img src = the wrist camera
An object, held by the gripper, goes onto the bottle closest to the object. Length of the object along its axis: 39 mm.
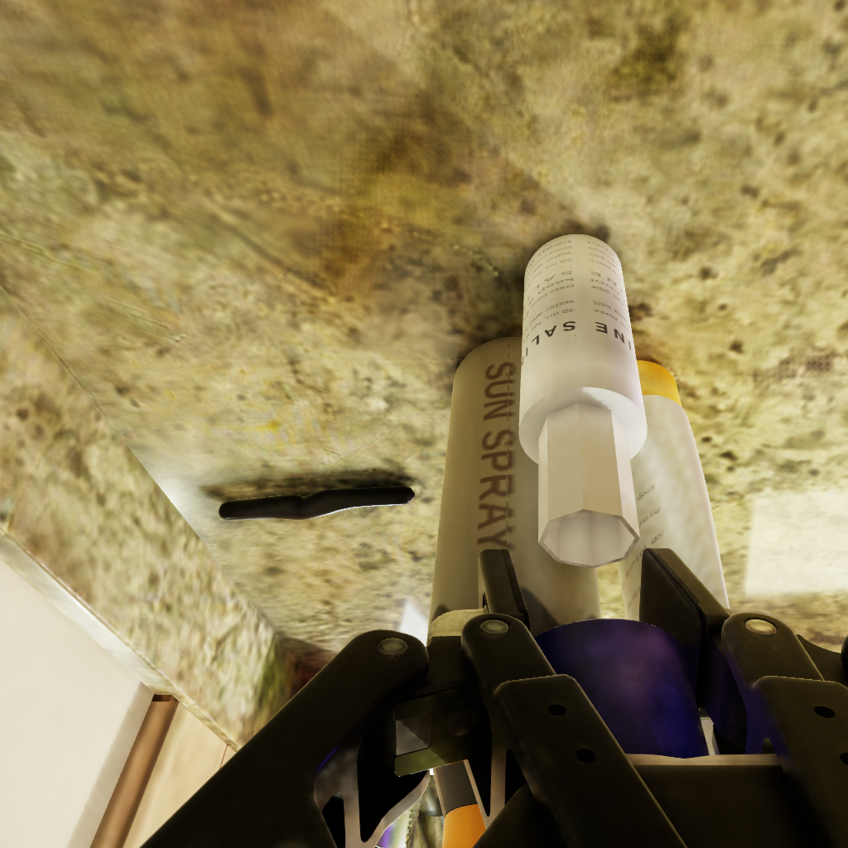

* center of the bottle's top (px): x=588, y=540
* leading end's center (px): x=596, y=660
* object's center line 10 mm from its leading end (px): x=604, y=706
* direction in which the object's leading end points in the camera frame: [0.02, -0.69, 0.73]
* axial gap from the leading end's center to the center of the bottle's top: 28.6 mm
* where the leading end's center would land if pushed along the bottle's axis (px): x=589, y=549

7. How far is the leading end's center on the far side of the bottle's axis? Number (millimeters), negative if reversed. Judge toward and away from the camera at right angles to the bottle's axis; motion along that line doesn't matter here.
3.8

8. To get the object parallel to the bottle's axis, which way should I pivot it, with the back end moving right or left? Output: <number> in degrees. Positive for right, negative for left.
-6

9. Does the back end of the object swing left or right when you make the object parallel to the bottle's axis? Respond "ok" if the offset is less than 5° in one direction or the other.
left
